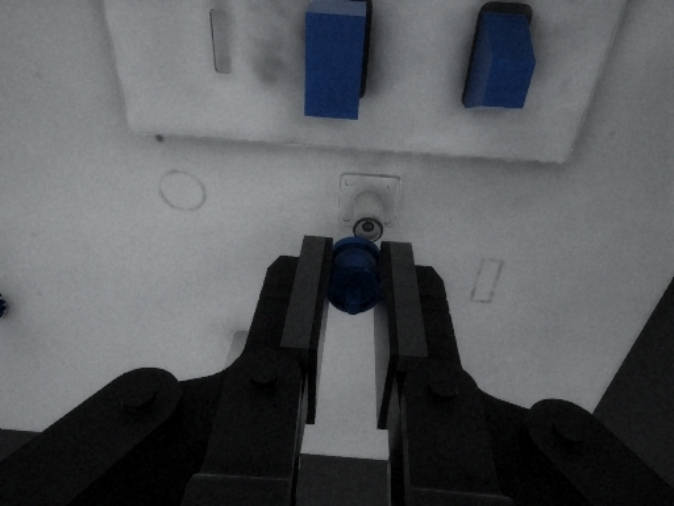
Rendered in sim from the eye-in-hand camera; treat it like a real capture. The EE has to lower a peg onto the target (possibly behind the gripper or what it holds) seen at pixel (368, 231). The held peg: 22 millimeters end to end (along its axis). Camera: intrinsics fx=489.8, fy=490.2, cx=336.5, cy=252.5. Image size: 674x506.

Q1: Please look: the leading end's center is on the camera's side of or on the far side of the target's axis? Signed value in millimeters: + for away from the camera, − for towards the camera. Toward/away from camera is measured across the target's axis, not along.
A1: 1.6
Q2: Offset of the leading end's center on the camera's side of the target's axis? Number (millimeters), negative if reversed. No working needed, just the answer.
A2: -1.6
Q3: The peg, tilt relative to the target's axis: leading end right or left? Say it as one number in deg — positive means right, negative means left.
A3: -1
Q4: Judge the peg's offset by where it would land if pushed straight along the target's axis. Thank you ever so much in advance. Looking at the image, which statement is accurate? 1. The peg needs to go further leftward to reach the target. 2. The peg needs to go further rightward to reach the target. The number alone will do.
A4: 2
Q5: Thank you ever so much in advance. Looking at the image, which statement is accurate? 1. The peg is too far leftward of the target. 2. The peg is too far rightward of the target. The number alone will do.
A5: 1
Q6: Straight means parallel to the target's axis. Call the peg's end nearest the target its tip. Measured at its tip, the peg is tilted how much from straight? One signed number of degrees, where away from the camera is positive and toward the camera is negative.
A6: +8°
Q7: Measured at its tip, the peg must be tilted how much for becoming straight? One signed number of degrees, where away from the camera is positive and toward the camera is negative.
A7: -8°
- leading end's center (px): (354, 259)
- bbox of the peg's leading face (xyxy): [327, 235, 382, 283]
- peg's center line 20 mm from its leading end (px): (353, 303)
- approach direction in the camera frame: [0.06, -0.59, 0.80]
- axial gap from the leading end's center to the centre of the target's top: 11.0 mm
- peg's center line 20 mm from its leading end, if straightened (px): (352, 313)
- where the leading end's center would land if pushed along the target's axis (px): (355, 235)
